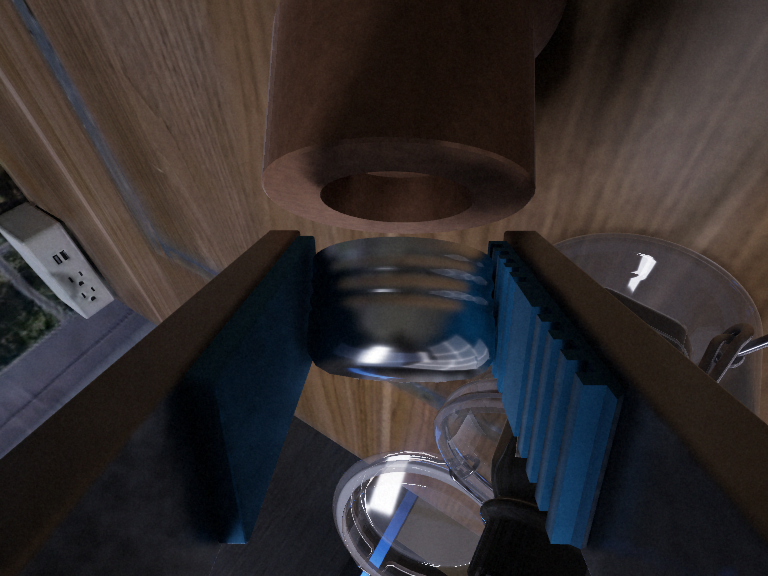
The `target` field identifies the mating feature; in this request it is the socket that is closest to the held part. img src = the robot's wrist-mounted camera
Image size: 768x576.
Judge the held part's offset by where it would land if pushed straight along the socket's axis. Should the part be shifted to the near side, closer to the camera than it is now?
No

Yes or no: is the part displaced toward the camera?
Yes

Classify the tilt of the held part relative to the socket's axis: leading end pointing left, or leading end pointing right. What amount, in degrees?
0°

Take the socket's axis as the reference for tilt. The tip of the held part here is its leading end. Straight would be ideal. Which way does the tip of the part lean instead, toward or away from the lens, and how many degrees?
Away from the lens, 6°

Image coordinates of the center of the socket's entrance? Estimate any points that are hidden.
(396, 201)

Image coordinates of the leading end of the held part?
(402, 267)

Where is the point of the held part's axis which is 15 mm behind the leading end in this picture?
(400, 347)

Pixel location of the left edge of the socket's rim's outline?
(321, 199)

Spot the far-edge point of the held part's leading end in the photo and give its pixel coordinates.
(401, 288)

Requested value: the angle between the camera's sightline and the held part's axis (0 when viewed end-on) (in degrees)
74

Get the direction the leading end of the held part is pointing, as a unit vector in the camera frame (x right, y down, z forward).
[0.04, -0.97, 0.23]

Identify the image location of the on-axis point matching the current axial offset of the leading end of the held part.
(393, 279)

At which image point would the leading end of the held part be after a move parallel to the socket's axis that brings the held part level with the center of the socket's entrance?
(405, 174)
